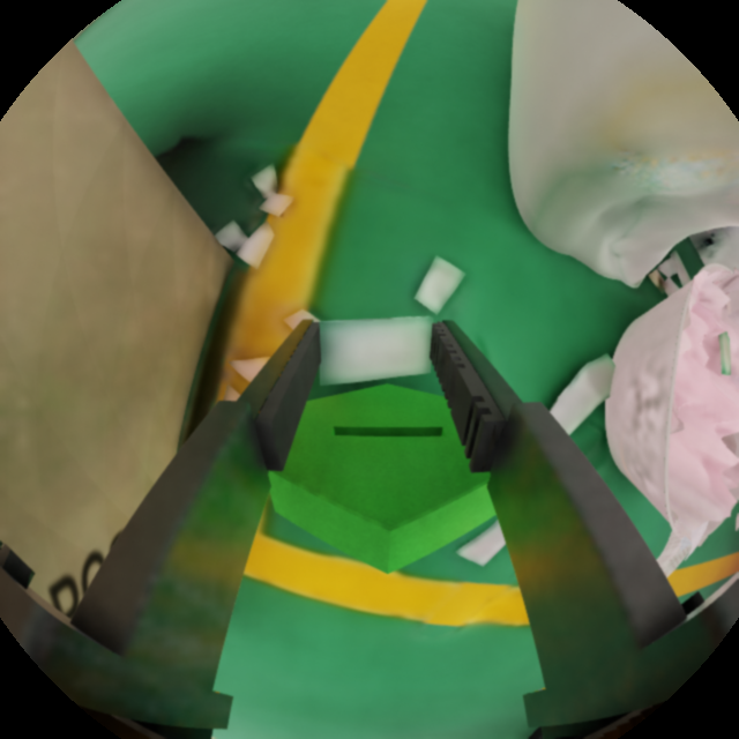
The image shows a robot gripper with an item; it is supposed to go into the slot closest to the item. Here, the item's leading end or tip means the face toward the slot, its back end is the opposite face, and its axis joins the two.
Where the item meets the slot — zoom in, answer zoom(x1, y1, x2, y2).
zoom(290, 280, 500, 490)
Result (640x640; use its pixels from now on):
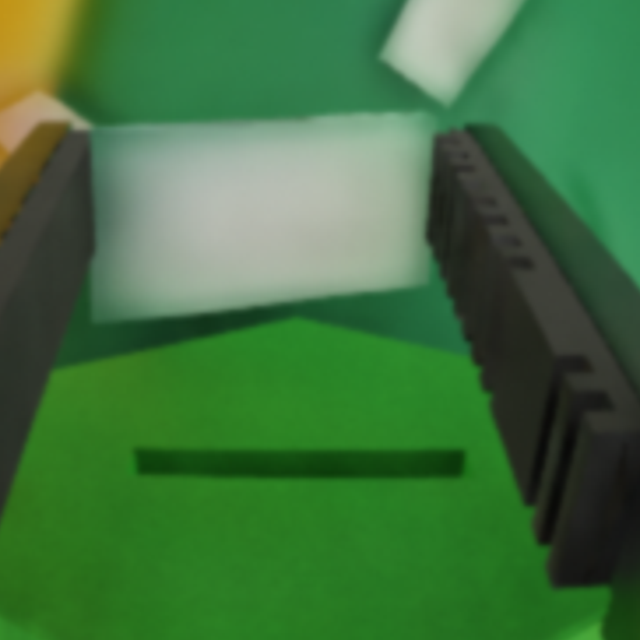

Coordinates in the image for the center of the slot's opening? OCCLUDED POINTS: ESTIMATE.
(300, 464)

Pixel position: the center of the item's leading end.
(263, 303)

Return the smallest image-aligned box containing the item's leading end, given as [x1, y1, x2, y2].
[91, 284, 428, 324]

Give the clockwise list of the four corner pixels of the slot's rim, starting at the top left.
(134, 447), (465, 449), (474, 477), (126, 475)

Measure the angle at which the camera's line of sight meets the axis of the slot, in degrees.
58°

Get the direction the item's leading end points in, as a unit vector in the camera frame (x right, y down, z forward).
[0.01, 0.93, 0.36]

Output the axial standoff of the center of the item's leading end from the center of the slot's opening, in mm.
20.9 mm

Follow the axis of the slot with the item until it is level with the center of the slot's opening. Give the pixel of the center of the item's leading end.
(263, 465)

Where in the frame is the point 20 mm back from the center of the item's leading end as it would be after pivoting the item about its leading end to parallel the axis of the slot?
(262, 125)

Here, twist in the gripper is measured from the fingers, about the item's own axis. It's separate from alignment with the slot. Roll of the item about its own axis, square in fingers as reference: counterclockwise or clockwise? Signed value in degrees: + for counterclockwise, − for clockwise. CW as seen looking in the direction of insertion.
+12

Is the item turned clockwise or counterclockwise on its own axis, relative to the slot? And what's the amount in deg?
Counterclockwise, 13°

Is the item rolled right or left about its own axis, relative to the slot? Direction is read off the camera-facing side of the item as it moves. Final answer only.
Right

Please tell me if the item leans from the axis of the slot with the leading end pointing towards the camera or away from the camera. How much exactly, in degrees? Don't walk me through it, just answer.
Away, 1°

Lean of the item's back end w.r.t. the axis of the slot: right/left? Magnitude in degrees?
0°

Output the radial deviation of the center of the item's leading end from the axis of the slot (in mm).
4.5 mm
